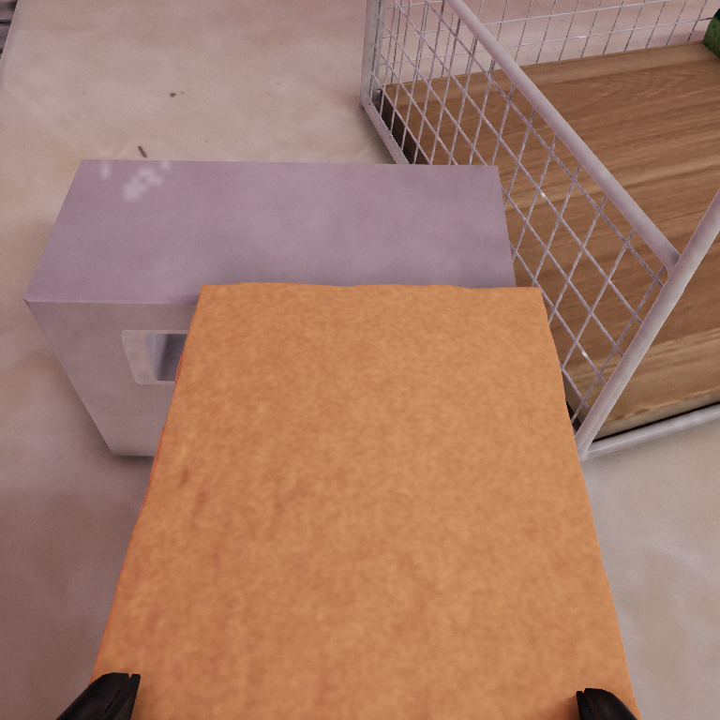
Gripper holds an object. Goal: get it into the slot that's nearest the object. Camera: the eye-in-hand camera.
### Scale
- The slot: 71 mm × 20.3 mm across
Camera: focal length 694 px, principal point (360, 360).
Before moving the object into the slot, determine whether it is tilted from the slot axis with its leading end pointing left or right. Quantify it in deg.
1° right

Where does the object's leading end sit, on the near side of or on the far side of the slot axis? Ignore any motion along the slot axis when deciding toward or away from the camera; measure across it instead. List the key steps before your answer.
Leading end at (364, 314), slot at (290, 360)
Gap along the axis ≈ 9.4 mm
Pushed straight in, it lands at (365, 281)
Its miss has a component of 83.8 px to the near side
Scale that way ≈ 2.79 px/mm
Offset = 83.8 / 2.79 = 30.0 mm
Answer: near side

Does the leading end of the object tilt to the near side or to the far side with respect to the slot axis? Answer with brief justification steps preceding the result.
Leading end at (364, 314)
50 mm back along its center line: (356, 535)
If it were straight, that would be at (359, 549)
The difference has a component of 12.6 px to the near side
At about 2.49 px/mm, that's 12.6 / 2.49 = 5.1 mm
Its rear end leans asin(5.1 / 50) = 6° that way, so its leading end points to the far side
Answer: far side

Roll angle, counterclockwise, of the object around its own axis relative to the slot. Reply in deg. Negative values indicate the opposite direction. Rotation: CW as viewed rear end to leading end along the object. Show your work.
Across its leading end, its midline runs from (200, 310) to (531, 318)
Matched to the slot, that would run from (200, 310) to (530, 318)
So it's rolled about 0°
Answer: 0
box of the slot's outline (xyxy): [137, 331, 437, 386]
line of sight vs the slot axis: 54°
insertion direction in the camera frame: [0.02, -0.80, 0.60]
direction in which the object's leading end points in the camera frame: [0.03, -0.73, 0.68]
